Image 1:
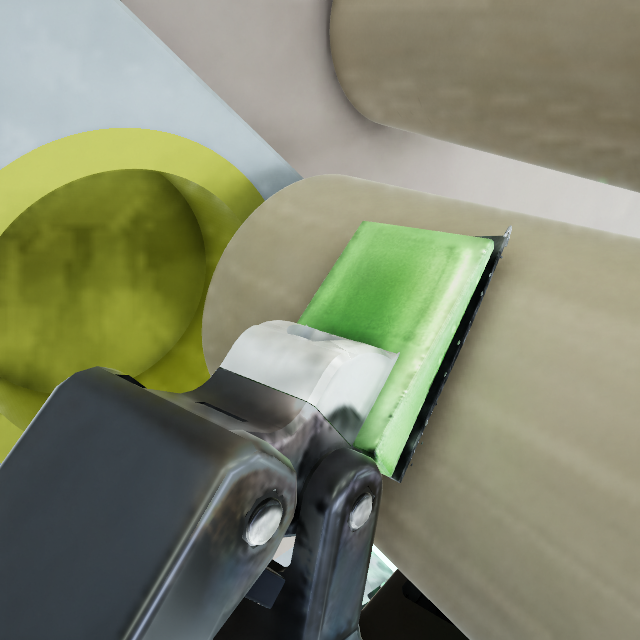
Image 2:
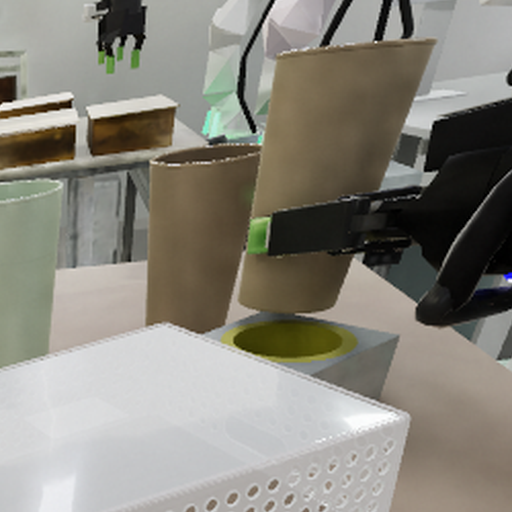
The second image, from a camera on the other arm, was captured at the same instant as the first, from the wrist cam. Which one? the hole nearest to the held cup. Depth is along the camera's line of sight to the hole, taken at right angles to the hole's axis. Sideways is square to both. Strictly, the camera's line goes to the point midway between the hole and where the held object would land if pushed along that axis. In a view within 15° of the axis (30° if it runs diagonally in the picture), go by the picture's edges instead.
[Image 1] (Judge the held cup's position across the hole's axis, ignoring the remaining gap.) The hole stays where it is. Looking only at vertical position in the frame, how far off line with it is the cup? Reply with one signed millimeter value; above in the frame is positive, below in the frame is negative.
+27.8 mm
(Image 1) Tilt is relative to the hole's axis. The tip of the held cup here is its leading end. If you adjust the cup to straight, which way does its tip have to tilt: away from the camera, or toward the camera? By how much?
Away from the camera, 6 degrees
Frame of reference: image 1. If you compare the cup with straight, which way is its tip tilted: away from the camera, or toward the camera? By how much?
Toward the camera, 6 degrees
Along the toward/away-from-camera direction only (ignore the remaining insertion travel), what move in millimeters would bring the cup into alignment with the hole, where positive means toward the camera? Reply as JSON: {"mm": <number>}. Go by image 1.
{"mm": 29.9}
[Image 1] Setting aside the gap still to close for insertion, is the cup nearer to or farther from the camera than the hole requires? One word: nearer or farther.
farther
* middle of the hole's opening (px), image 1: [136, 319]
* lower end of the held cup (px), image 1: [306, 299]
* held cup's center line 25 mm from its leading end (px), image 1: [375, 336]
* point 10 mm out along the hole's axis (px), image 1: [152, 333]
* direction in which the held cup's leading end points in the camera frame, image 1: [-0.67, -0.37, 0.64]
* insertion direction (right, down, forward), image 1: [-0.60, -0.34, 0.72]
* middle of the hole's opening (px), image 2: [286, 339]
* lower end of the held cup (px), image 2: [284, 304]
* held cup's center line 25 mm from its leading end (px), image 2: [293, 270]
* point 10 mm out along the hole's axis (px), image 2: [289, 326]
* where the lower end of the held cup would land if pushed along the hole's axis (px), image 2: [280, 321]
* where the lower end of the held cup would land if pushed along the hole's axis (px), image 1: [278, 284]
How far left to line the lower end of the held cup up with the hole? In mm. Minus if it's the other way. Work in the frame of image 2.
-6.4
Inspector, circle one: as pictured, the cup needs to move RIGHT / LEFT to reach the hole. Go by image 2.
Right
